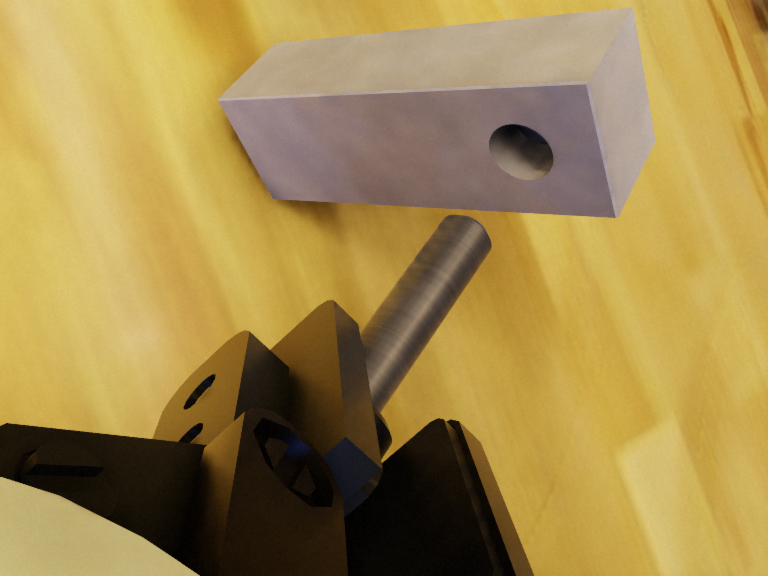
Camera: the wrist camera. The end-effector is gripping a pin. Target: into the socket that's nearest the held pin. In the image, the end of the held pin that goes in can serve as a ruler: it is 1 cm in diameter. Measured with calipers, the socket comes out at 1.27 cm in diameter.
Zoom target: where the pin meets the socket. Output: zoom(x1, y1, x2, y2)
zoom(290, 40, 610, 360)
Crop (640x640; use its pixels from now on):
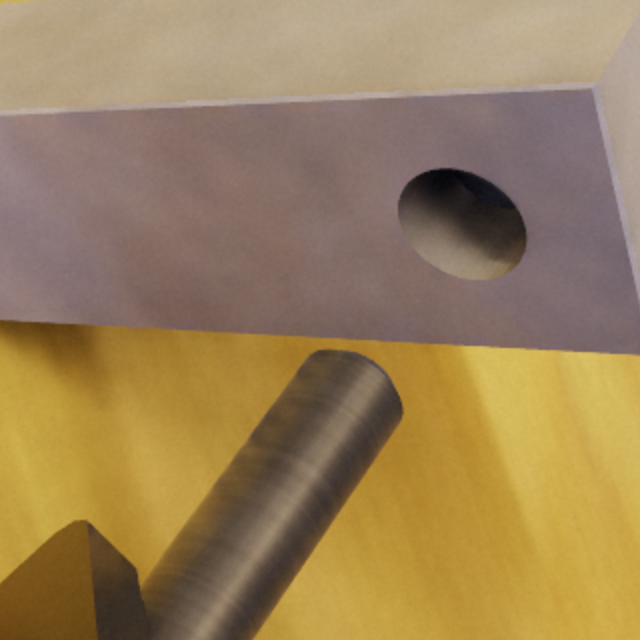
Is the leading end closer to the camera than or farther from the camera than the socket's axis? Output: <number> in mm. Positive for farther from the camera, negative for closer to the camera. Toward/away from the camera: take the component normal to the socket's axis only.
4
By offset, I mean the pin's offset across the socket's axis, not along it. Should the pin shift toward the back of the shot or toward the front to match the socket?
Toward the front
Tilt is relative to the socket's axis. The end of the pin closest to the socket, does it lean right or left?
It leans right.
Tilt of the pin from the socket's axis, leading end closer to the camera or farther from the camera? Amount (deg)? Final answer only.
4.6° closer
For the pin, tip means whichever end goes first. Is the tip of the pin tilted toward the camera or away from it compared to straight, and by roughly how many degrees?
Toward the camera, 4.6°
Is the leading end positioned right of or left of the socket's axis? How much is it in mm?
0 mm
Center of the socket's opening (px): [461, 225]
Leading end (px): [360, 380]
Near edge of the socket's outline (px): [489, 181]
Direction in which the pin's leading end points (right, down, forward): [0.53, -0.71, 0.46]
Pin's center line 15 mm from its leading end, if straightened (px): [285, 498]
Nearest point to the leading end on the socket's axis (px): [377, 359]
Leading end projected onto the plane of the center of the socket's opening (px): [444, 248]
